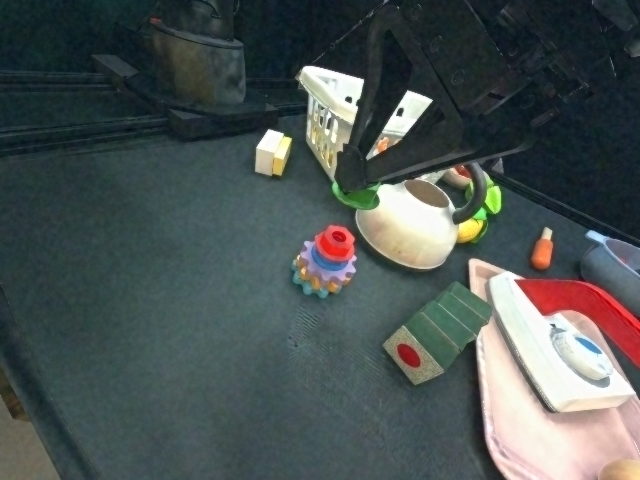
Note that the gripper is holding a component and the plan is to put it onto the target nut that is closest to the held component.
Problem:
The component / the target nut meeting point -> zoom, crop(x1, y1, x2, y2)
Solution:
crop(310, 170, 410, 270)
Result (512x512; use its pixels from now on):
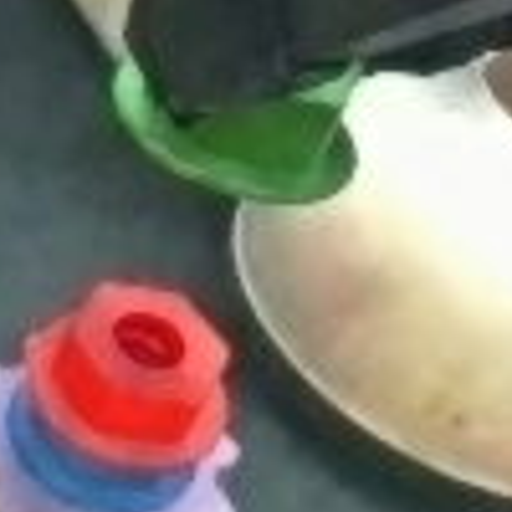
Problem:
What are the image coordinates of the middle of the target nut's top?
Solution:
[150, 338]
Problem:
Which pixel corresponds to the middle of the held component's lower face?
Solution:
[232, 129]
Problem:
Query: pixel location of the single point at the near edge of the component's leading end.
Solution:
[204, 190]
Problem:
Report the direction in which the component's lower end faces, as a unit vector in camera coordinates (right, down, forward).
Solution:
[-0.26, 0.70, 0.66]
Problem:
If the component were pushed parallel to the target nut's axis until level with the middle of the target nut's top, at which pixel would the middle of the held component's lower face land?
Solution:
[144, 330]
